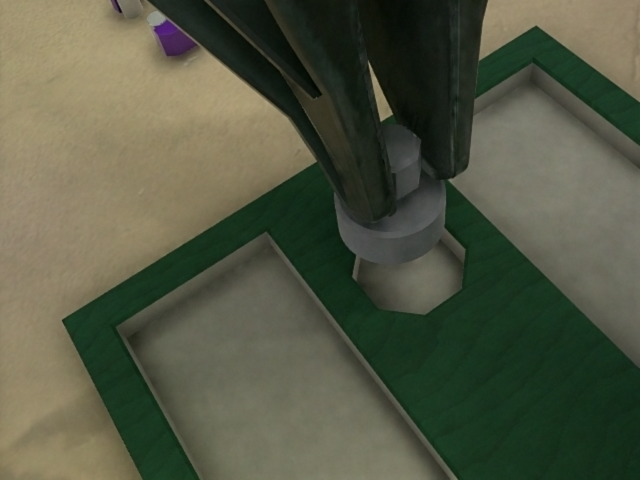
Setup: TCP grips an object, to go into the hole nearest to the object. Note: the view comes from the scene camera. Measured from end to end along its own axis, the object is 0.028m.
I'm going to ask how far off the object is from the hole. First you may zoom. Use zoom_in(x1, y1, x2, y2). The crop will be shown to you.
zoom_in(260, 90, 540, 370)
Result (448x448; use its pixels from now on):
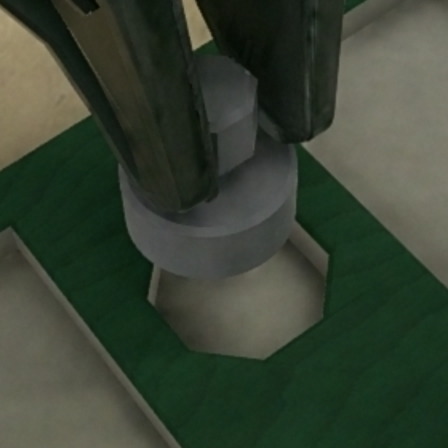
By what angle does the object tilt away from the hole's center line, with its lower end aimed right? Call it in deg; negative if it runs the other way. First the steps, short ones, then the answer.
Lower end at (209, 212)
20 mm back along its center line: (204, 126)
If it were straight, that would be at (204, 136)
The difference has a component of 0.7 px right
At about 7.22 px/mm, that's 0.7 / 7.22 = 0.1 mm
Its back end leans asin(0.1 / 20) = 0° that way
=> 0
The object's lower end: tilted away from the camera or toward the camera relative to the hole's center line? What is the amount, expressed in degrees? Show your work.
If it were straight, the object would be seen about 32° from end-on
It's seen about 37° from end-on
Its back end leans 37 - 32 = 5° away from the camera, so its lower end points toward the camera
=> toward, 5°
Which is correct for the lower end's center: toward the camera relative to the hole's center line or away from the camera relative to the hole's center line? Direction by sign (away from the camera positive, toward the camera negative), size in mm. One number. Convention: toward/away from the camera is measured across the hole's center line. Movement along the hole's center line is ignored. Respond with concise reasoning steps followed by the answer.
Lower end at (209, 212), hole at (238, 274)
Gap along the axis ≈ 18.5 mm
Pushed straight in, it lands at (213, 270)
Its miss has a component of 4.8 px away from the camera
Scale that way ≈ 5.21 px/mm
Offset = 4.8 / 5.21 = 0.9 mm
=> 0.9
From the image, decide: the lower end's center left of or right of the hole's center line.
left
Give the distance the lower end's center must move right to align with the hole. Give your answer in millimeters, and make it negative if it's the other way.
4.0
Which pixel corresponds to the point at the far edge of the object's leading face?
(207, 148)
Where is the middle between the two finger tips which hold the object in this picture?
(261, 166)
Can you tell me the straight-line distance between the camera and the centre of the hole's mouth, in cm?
18.6 cm
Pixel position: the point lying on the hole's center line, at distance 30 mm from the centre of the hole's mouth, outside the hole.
(235, 174)
